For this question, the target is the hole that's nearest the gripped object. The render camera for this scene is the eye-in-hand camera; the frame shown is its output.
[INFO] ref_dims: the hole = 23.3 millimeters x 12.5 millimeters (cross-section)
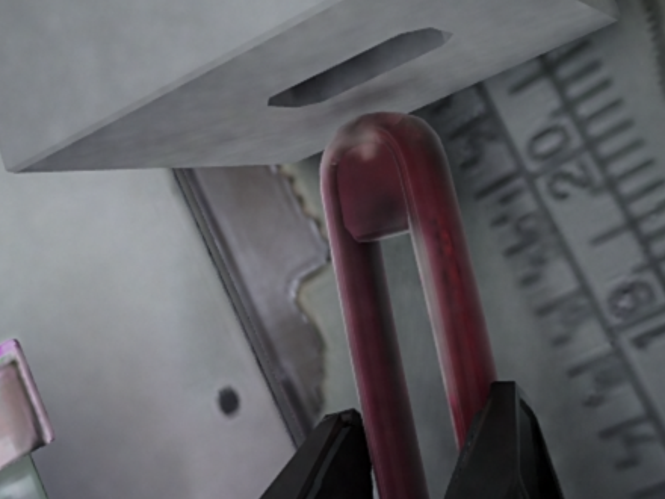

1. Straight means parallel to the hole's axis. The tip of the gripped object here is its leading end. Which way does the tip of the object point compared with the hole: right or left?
Right
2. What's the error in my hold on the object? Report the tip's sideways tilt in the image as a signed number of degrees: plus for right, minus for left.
7°
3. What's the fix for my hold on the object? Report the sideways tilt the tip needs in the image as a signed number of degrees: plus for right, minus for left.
-7°
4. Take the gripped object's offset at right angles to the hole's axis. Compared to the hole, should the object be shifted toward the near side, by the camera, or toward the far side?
Toward the near side, 16.3 mm.
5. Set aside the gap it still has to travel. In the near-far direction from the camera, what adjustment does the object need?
Move it nearer the camera.
